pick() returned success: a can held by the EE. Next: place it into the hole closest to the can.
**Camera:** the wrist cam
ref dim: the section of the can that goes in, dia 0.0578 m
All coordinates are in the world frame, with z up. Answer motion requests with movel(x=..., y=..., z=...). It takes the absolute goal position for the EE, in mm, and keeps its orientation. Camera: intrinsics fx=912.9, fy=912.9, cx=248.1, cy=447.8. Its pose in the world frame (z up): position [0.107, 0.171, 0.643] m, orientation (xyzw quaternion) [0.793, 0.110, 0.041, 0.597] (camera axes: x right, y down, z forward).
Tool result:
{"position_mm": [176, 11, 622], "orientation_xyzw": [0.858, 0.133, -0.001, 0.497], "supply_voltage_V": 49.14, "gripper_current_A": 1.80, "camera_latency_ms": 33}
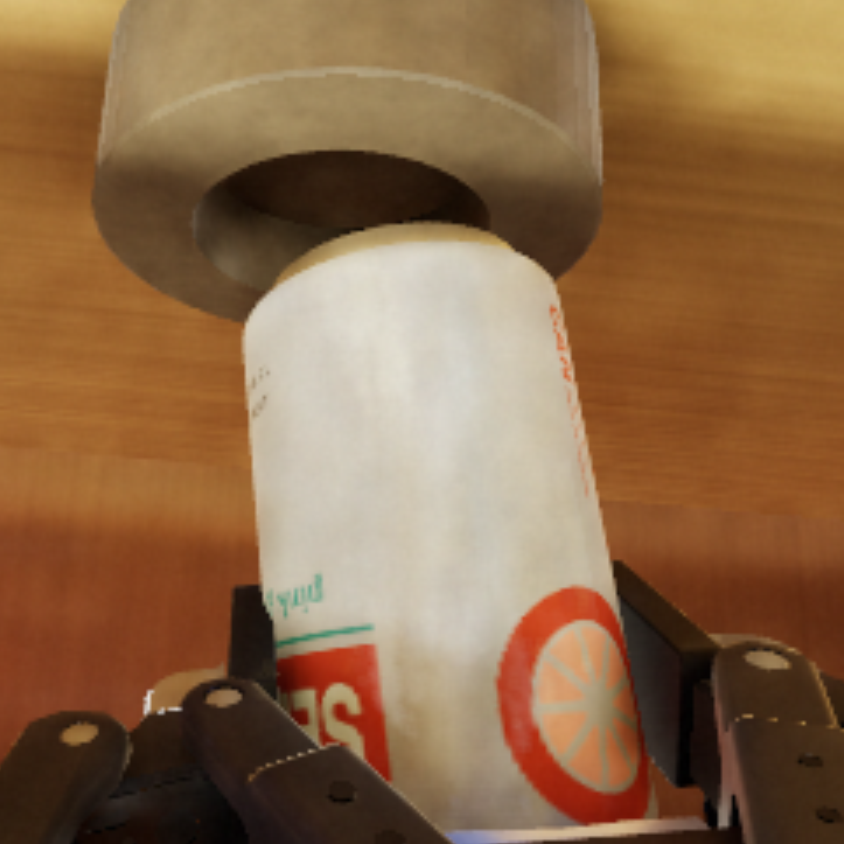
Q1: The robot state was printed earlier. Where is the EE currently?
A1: [176, 11, 622]

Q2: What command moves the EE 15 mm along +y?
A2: movel(x=176, y=26, z=622)
